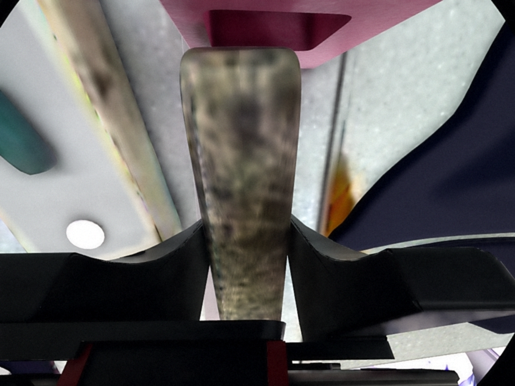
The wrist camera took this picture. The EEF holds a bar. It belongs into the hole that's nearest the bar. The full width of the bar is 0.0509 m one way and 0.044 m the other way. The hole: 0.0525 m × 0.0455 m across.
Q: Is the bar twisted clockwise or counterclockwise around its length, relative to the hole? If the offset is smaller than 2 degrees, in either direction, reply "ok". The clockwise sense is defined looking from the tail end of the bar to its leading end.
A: counterclockwise

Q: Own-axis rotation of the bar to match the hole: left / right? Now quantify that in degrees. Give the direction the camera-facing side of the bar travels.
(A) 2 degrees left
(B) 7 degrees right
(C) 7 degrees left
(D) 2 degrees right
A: B

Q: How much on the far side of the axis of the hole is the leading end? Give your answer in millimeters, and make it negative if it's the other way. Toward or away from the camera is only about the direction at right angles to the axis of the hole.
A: 1

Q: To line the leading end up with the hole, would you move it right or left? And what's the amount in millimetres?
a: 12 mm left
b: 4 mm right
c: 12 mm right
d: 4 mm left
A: c

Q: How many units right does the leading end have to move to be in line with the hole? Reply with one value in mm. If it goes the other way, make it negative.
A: 12

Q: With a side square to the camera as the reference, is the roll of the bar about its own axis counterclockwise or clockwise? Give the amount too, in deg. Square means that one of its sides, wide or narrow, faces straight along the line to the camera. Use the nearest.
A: counterclockwise, 3 degrees

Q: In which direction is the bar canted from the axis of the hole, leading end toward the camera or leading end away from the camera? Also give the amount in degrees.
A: toward, 9 degrees

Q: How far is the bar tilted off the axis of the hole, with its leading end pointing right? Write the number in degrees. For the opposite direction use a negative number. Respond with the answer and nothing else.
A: 0

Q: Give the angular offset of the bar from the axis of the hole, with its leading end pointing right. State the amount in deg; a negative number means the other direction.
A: 0
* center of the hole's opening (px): [270, 35]
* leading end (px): [241, 49]
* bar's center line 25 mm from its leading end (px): [244, 110]
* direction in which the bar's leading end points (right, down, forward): [-0.01, -0.86, -0.51]
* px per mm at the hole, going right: 2.3
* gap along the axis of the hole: 4 mm
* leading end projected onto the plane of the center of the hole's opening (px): [241, 37]
